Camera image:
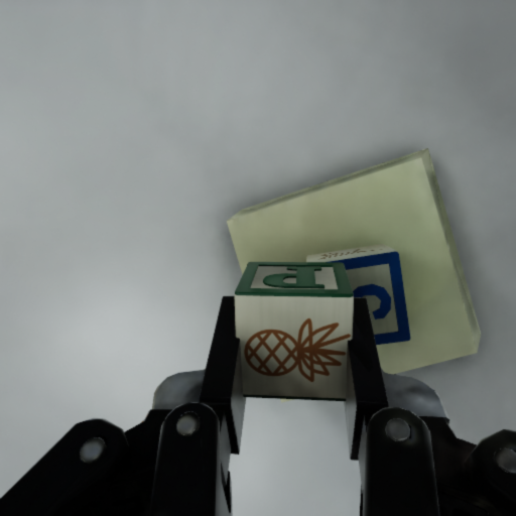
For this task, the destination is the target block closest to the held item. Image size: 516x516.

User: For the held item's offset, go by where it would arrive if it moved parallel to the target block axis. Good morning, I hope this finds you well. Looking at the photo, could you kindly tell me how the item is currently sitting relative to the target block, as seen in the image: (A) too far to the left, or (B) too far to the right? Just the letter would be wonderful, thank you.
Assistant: A
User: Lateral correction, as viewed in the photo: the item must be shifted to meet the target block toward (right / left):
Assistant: Right
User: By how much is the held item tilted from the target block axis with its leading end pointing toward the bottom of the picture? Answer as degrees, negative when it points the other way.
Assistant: -8
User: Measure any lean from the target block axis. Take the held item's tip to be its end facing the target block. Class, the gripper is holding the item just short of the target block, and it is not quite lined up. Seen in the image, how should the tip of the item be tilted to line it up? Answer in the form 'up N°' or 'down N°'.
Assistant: down 8°
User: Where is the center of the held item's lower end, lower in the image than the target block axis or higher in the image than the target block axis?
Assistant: lower
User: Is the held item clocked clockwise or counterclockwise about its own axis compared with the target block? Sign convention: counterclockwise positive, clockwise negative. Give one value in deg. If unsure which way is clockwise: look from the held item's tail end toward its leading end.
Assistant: -10
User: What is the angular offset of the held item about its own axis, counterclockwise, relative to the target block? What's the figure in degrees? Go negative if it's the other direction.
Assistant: -10
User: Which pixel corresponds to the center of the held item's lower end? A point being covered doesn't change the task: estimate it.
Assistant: (295, 306)
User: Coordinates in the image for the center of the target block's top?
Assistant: (358, 302)
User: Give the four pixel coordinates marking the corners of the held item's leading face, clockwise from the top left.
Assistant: (248, 261), (343, 262), (340, 350), (250, 347)
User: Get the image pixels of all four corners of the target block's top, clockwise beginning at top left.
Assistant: (305, 264), (398, 250), (411, 340), (320, 352)
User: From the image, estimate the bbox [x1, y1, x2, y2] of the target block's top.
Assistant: [305, 250, 411, 352]
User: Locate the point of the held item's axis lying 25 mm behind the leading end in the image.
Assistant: (293, 340)
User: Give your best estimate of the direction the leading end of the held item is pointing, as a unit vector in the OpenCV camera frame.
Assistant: [0.10, -0.25, 0.96]
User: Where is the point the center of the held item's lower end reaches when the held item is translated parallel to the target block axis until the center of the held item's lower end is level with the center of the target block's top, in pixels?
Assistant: (295, 303)
